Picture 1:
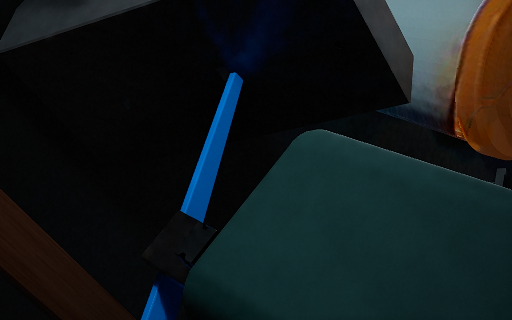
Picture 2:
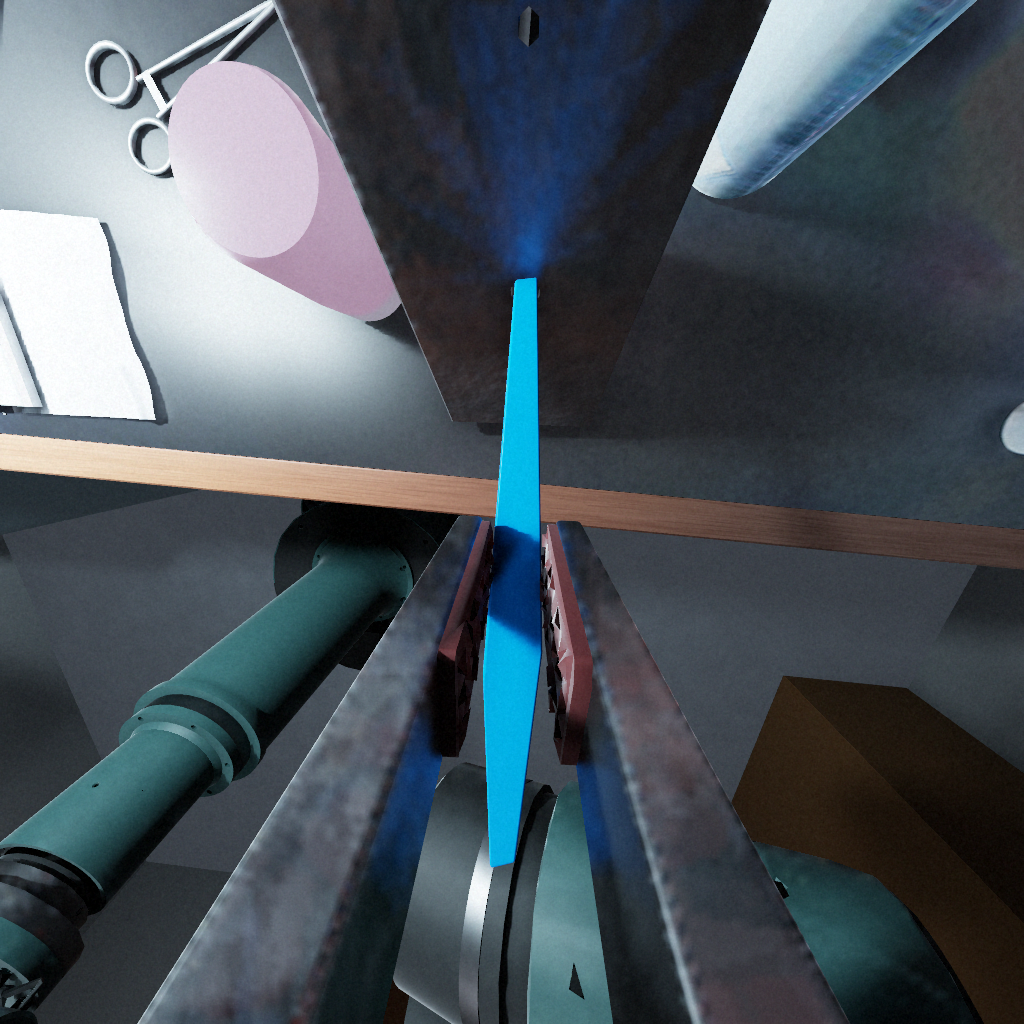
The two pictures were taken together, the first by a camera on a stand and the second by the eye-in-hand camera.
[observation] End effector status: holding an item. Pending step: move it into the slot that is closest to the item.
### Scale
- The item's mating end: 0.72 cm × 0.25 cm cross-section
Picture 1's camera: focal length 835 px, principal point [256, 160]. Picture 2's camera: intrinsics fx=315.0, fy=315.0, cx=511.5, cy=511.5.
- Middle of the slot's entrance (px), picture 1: [225, 75]

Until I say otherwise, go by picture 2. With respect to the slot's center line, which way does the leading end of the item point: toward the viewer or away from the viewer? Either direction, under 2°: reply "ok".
Toward

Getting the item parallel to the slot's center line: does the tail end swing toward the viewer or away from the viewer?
Toward
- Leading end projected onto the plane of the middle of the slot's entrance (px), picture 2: [526, 275]
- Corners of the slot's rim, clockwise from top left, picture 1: [215, 68], [223, 66], [235, 81], [226, 84]
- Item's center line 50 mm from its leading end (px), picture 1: [199, 193]
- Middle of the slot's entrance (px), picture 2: [525, 292]
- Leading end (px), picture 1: [237, 75]
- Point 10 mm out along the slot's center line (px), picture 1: [220, 95]

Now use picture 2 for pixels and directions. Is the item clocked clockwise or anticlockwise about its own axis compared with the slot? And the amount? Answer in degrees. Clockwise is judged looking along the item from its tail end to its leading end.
Clockwise, 2.8°

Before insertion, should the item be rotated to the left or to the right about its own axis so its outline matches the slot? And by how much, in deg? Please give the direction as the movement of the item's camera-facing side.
Left, 2.8°
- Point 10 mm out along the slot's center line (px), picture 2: [523, 321]
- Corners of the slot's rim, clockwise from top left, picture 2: [510, 286], [540, 287], [539, 298], [511, 297]

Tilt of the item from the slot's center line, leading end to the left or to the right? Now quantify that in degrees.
Left, 1.5°
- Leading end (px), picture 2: [526, 280]

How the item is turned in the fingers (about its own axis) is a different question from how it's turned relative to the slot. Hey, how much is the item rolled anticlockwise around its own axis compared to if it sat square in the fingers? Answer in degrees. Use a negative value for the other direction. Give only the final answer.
-1.5

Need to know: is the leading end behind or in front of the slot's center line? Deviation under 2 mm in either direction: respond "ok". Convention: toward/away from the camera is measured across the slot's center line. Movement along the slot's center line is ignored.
In front

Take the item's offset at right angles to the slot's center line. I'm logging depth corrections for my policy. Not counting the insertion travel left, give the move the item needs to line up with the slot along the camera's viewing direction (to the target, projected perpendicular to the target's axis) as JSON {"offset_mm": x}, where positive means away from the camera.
{"offset_mm": 5}
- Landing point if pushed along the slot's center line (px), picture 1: [237, 72]
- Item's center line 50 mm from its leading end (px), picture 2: [520, 459]

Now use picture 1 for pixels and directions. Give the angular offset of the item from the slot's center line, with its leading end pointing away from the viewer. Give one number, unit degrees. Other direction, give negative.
-4.2
